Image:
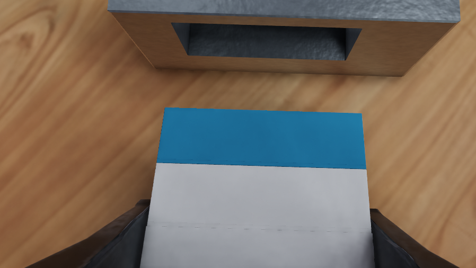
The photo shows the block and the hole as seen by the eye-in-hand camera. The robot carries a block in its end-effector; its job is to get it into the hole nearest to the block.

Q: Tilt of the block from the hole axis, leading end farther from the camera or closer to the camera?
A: farther
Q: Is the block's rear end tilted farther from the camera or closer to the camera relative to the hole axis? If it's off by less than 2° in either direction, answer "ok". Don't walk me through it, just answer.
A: closer
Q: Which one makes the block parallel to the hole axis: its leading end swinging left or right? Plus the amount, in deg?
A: right, 0.2°
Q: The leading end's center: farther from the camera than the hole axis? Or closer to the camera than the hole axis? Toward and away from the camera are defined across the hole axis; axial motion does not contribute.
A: closer
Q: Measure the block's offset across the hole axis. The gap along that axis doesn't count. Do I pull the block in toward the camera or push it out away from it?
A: Push it out away from the camera, 4.2 mm.
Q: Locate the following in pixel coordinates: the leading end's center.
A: (262,131)
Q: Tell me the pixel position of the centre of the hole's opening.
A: (266,43)
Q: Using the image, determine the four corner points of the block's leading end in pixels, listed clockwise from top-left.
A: (164,107), (362,113), (345,151), (180,146)
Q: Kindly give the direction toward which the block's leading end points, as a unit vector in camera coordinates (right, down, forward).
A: [0.03, -0.89, 0.46]
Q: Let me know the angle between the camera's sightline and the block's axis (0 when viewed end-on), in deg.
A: 64.5°
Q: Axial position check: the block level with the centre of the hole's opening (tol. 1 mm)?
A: no
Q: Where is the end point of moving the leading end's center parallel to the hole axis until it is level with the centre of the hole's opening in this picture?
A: (266,39)
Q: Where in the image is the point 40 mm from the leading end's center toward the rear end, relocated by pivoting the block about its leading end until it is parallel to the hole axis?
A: (258,249)
